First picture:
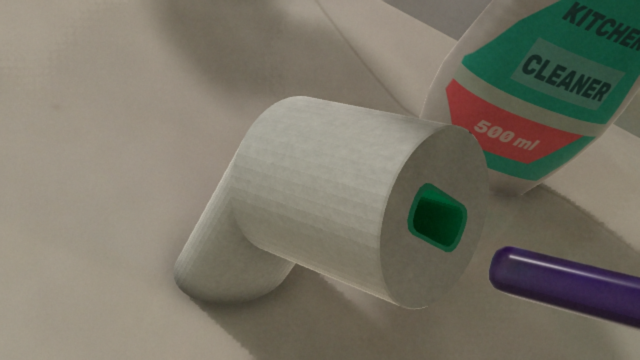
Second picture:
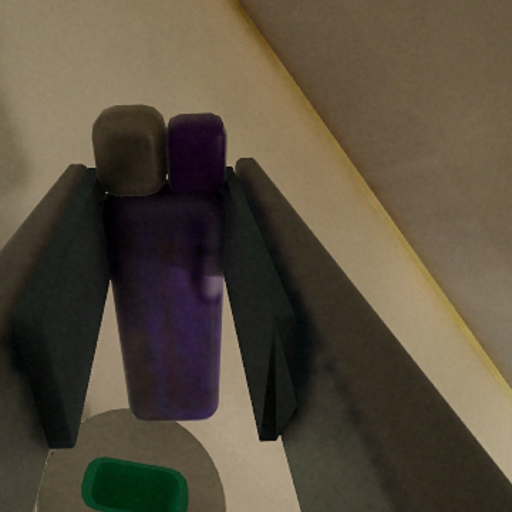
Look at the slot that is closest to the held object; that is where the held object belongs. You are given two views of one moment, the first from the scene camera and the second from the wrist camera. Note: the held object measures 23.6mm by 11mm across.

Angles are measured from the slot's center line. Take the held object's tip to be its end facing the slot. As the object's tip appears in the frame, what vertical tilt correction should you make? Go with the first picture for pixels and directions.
Tip tilted up

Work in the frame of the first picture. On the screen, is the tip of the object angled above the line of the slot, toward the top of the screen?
No

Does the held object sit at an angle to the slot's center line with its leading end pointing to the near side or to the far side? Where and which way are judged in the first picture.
near side

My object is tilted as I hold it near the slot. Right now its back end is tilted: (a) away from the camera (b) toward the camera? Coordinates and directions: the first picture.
a

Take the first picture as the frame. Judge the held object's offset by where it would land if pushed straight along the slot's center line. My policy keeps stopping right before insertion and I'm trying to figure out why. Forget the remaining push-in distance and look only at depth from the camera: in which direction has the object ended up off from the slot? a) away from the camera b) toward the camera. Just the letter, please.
b

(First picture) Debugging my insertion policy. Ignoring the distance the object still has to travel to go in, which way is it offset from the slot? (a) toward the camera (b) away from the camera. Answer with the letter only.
a

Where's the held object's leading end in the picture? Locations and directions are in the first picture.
(495, 267)

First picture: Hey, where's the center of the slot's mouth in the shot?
(439, 219)

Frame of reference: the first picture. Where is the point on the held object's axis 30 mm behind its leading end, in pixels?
(625, 301)

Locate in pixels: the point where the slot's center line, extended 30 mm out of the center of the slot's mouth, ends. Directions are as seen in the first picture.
(540, 249)

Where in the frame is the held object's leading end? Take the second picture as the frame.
(174, 408)

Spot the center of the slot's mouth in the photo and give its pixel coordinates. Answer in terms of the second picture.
(136, 488)

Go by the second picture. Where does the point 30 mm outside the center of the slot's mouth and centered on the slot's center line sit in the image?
(158, 414)

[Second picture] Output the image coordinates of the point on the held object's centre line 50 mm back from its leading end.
(166, 255)

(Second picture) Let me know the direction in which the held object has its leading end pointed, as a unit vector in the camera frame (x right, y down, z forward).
[0.04, 0.86, 0.51]

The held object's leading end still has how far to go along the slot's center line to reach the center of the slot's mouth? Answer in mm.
23.1 mm

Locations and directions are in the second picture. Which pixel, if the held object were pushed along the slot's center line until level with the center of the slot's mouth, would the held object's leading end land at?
(156, 462)

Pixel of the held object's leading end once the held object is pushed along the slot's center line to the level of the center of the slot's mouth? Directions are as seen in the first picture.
(418, 242)
